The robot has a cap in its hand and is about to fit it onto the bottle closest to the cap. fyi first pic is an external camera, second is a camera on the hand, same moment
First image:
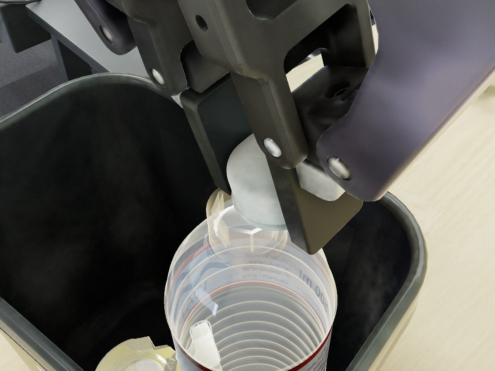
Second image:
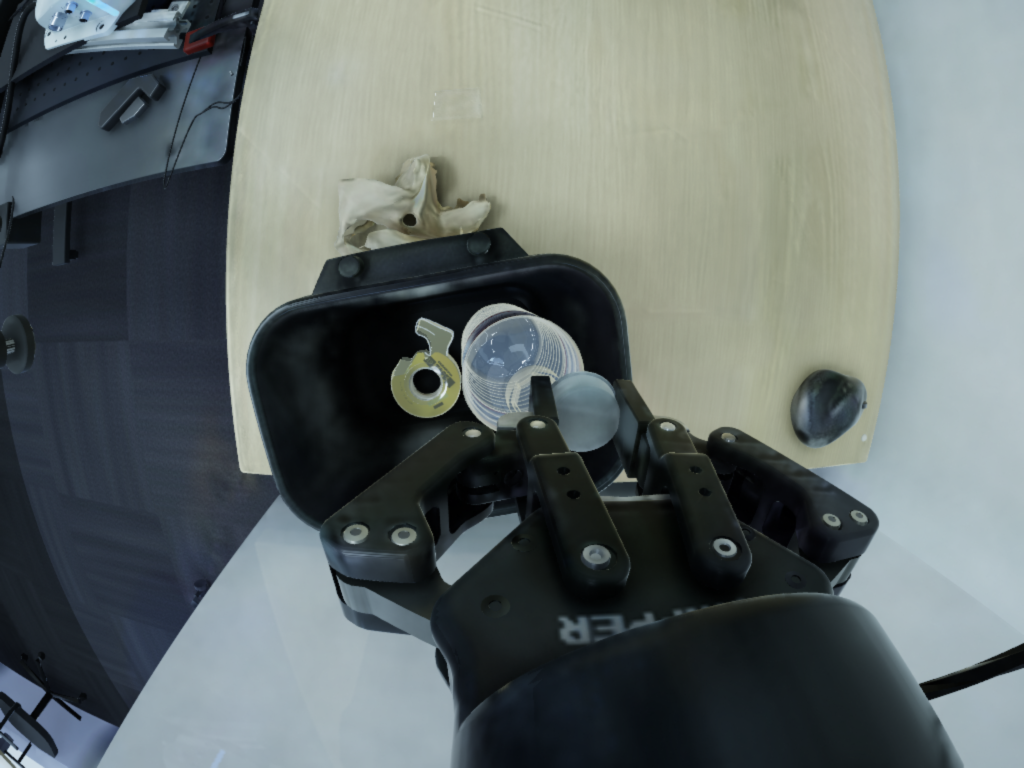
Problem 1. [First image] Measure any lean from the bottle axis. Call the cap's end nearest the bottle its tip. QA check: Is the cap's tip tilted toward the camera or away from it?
The tip is tilted 3° away from the camera.

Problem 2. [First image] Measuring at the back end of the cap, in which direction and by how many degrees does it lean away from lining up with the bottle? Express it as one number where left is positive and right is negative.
+11°

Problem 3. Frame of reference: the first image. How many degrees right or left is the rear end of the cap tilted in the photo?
11° left.

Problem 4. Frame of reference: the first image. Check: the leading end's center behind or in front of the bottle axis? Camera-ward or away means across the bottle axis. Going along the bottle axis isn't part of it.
in front

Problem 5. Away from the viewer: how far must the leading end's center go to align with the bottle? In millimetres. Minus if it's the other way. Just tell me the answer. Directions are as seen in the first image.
8
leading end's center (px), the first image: [283, 188]
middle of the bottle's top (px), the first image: [246, 206]
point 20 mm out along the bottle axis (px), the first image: [244, 159]
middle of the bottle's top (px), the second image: [539, 402]
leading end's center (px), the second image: [580, 406]
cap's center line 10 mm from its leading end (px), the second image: [583, 418]
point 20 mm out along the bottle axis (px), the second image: [548, 416]
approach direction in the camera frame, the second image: [-0.11, -0.23, 0.97]
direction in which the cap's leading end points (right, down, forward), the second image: [0.00, -0.39, 0.92]
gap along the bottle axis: 16 mm
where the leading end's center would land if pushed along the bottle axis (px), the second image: [570, 396]
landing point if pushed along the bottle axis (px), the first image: [282, 225]
